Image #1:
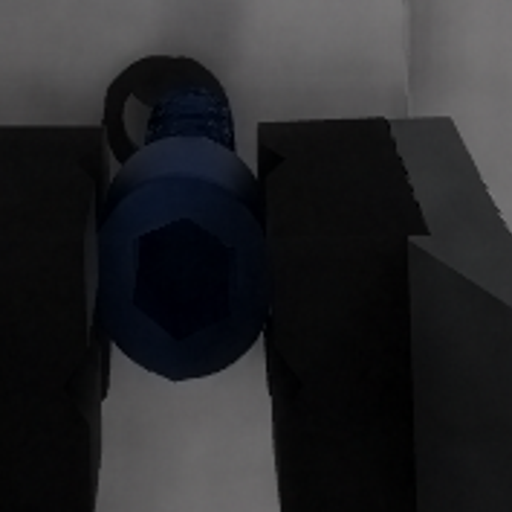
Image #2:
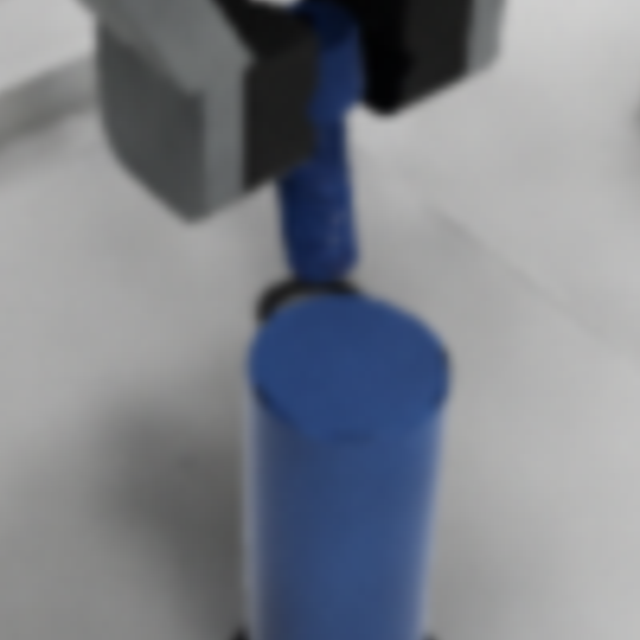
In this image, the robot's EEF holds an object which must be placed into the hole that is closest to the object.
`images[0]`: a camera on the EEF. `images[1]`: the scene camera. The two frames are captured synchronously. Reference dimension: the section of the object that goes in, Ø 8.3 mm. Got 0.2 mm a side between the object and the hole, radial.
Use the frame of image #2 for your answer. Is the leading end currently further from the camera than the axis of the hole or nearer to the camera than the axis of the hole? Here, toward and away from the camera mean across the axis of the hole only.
Further

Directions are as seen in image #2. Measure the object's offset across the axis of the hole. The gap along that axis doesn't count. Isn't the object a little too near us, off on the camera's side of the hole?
No

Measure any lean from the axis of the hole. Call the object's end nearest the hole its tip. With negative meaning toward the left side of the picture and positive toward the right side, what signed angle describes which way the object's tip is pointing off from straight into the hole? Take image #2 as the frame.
+10°

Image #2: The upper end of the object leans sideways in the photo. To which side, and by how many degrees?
Left, 10°

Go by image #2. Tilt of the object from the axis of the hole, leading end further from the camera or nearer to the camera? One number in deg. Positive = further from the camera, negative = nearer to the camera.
-6

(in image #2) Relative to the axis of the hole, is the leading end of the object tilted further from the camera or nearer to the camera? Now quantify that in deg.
6° nearer
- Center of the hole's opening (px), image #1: (166, 118)
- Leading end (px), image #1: (190, 130)
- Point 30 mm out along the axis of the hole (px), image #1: (174, 342)
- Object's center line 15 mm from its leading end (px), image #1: (186, 193)
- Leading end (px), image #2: (322, 260)
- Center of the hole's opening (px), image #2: (314, 313)
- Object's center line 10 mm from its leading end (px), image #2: (312, 183)
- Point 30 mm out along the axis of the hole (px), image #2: (331, 93)
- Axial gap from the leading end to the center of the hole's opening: 5 mm
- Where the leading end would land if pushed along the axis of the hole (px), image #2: (319, 297)
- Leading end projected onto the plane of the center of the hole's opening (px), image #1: (188, 101)
